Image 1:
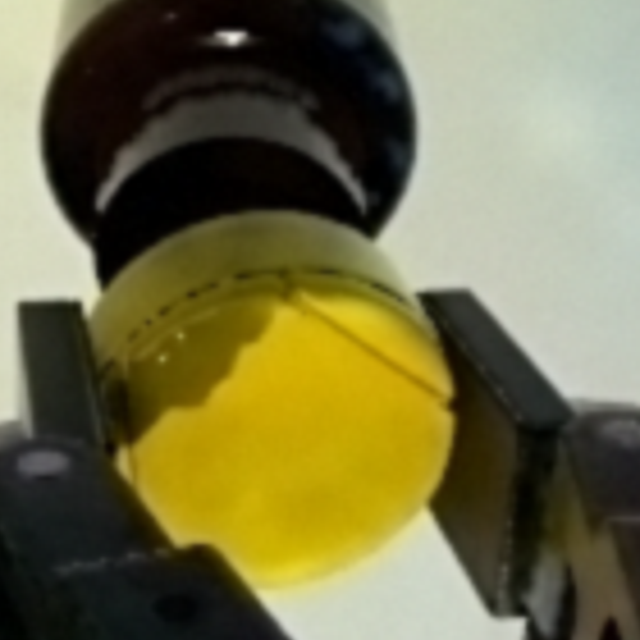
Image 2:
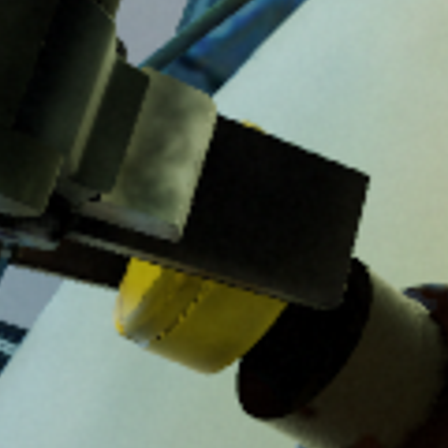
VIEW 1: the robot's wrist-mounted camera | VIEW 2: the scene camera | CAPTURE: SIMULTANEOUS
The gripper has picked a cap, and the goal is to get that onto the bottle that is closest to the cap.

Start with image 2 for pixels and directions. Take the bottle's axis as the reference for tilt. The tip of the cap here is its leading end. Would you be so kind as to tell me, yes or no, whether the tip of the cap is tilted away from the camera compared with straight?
No
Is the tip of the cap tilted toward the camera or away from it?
toward
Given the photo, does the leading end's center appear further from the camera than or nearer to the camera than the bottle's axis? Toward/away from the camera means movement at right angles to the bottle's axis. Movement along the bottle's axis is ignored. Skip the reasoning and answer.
further
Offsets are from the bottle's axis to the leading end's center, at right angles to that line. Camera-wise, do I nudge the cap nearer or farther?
nearer
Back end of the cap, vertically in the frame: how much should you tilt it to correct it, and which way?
5°, up
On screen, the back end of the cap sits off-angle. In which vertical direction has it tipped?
Down
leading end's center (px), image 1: (249, 362)
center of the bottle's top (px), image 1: (231, 257)
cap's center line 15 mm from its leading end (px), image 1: (276, 449)
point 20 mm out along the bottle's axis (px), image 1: (233, 366)
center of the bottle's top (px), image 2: (302, 332)
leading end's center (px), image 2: (261, 268)
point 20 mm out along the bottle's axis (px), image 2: (213, 273)
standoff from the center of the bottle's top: 11.8 mm
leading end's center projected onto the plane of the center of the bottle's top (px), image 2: (309, 302)
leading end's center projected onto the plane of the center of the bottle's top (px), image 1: (247, 299)
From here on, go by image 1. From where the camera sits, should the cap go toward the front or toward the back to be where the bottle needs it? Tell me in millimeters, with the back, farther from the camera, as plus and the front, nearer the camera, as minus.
-6.2 mm
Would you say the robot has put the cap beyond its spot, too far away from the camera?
Yes
